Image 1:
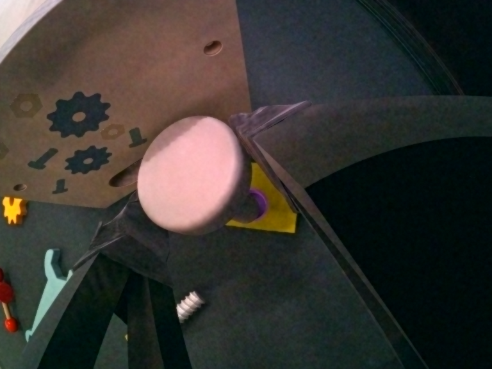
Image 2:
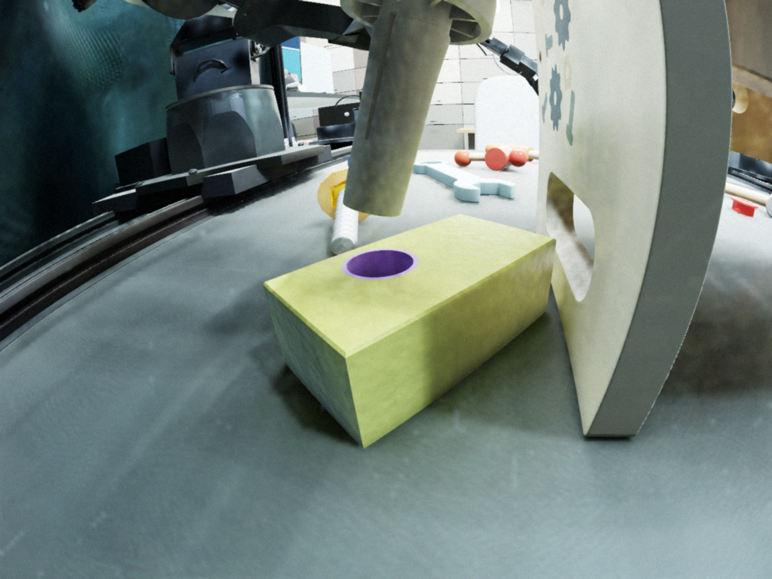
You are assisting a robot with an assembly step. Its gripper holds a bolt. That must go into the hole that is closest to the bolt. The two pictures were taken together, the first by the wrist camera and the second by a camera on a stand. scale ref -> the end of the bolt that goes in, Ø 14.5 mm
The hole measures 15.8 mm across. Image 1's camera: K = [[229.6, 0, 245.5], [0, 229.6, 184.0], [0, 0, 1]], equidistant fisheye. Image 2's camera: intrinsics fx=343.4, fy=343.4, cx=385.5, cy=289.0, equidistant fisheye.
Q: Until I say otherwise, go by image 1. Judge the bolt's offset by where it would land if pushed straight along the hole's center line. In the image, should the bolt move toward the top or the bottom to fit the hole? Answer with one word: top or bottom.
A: top
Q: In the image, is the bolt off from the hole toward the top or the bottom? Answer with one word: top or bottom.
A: bottom
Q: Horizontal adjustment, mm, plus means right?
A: 1.8 mm
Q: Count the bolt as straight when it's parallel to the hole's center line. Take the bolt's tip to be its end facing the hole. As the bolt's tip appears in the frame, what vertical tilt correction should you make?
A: Tip tilted up
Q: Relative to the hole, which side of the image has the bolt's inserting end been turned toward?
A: Right
